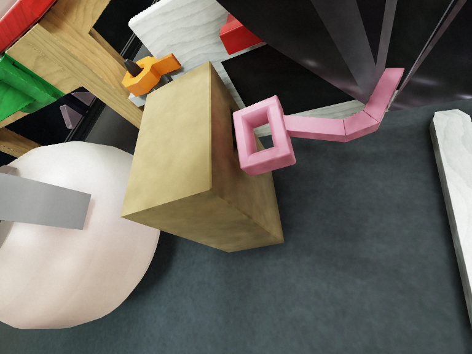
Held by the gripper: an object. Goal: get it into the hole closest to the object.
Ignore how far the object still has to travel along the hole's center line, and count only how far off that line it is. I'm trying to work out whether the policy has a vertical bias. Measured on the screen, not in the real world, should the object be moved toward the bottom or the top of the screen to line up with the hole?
Top

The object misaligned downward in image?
Yes

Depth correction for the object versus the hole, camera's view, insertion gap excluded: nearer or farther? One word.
farther

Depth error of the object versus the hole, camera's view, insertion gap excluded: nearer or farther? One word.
nearer
